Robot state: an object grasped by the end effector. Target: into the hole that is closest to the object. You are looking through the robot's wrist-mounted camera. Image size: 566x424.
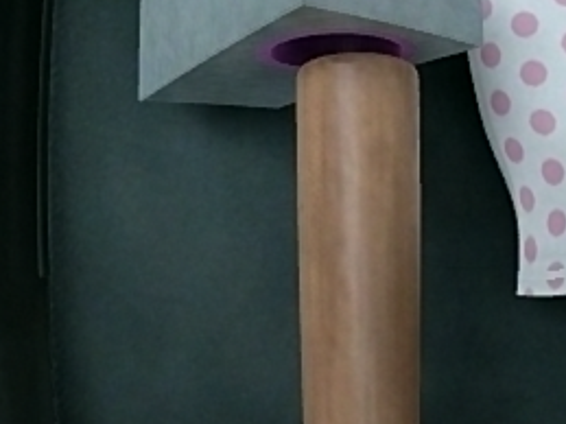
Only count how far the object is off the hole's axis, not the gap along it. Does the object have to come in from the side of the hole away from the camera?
Yes
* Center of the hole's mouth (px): [336, 52]
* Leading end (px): [357, 66]
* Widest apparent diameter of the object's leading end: 119 px
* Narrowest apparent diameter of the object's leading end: 31 px
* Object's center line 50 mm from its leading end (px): [360, 302]
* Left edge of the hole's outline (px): [270, 55]
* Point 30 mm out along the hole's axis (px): [339, 194]
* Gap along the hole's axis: 0.0025 m
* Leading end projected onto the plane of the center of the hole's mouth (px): [357, 55]
